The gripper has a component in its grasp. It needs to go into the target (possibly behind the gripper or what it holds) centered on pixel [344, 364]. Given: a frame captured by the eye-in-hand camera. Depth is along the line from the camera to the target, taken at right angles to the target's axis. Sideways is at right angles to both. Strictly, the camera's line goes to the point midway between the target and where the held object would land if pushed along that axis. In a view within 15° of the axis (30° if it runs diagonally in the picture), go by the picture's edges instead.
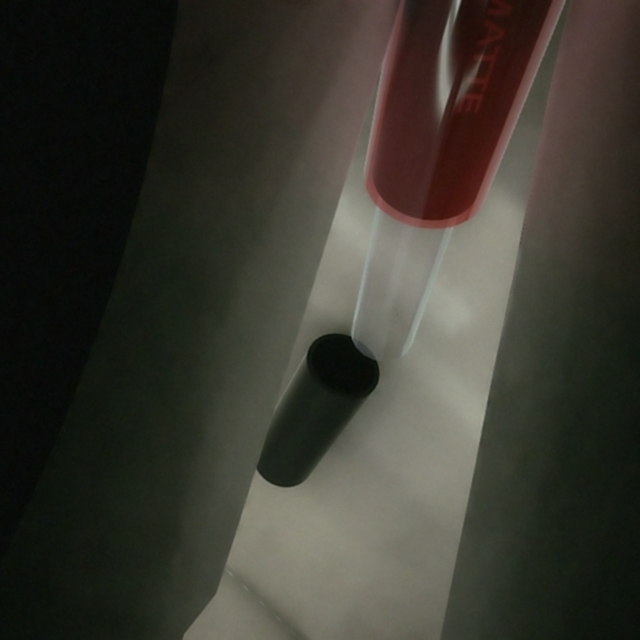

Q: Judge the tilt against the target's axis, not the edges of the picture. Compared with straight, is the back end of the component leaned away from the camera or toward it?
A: Toward the camera

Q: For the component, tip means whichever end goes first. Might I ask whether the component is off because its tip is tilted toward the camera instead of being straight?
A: No

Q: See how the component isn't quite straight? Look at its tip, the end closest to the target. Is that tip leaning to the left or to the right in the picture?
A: Right

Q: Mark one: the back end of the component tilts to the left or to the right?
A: left

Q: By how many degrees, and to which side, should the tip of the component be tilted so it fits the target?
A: 10.0° to the left

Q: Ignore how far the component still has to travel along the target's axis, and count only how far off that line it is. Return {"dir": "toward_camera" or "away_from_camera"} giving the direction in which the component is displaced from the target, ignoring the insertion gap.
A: {"dir": "away_from_camera"}

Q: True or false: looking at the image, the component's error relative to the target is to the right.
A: True

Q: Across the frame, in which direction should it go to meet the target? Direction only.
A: left

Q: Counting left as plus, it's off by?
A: -2.4 mm
